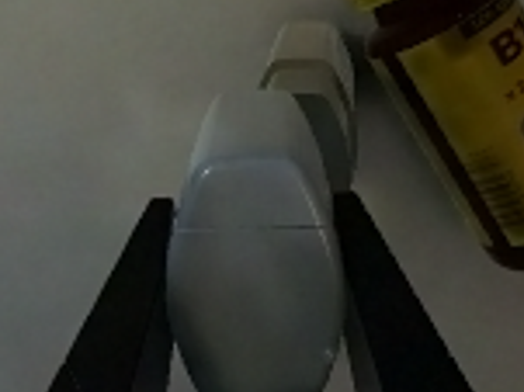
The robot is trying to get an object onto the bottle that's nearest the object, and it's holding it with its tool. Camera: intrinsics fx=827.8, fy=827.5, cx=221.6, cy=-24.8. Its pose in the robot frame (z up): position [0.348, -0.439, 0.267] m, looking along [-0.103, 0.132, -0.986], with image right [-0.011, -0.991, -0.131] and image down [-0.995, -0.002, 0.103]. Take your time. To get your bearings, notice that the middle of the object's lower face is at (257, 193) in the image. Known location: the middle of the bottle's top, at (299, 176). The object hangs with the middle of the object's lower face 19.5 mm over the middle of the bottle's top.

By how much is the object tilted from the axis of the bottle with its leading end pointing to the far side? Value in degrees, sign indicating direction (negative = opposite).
1

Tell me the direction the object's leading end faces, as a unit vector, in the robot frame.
[-0.01, 0.08, -1.00]

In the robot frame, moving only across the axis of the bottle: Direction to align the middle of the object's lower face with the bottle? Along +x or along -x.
-x
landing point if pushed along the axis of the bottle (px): (265, 163)
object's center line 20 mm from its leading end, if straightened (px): (248, 231)

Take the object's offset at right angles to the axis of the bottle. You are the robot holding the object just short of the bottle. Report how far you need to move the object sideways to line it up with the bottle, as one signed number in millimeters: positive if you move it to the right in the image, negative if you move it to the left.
+8.5 mm

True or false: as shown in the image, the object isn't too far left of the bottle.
False
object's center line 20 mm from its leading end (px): (257, 231)

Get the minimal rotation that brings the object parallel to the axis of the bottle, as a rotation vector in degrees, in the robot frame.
[-5, 0, 0]
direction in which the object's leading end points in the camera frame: [0.05, -0.10, 0.99]

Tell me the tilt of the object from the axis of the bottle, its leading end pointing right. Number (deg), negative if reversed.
-4

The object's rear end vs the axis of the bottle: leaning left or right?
right
